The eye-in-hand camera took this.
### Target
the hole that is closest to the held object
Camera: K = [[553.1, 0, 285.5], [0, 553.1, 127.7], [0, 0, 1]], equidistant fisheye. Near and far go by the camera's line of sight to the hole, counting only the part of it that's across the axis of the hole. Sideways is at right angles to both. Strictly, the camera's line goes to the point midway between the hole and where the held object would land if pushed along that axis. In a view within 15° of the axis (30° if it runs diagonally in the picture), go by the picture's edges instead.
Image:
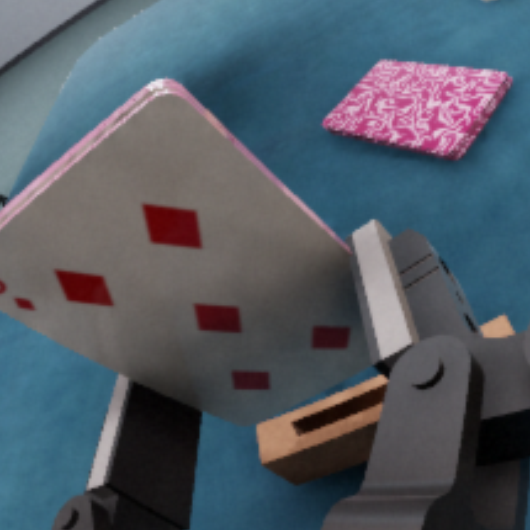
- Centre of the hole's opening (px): (383, 393)
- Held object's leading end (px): (331, 378)
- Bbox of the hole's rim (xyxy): [291, 344, 481, 434]
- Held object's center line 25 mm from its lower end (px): (271, 344)
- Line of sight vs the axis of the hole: 32°
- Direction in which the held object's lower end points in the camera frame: [0.57, 0.61, 0.55]
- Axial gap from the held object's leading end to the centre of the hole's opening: 25 mm
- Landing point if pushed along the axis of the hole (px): (367, 415)
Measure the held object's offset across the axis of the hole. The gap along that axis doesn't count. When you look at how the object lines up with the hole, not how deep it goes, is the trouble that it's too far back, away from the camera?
No
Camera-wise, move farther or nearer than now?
Farther
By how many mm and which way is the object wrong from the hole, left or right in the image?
8 mm left
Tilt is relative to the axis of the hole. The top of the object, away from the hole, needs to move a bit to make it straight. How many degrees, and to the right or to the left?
10° to the right
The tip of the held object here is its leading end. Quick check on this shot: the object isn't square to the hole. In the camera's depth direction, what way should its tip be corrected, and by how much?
Toward the camera, 2°
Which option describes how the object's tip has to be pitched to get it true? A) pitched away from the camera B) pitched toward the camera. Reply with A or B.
B
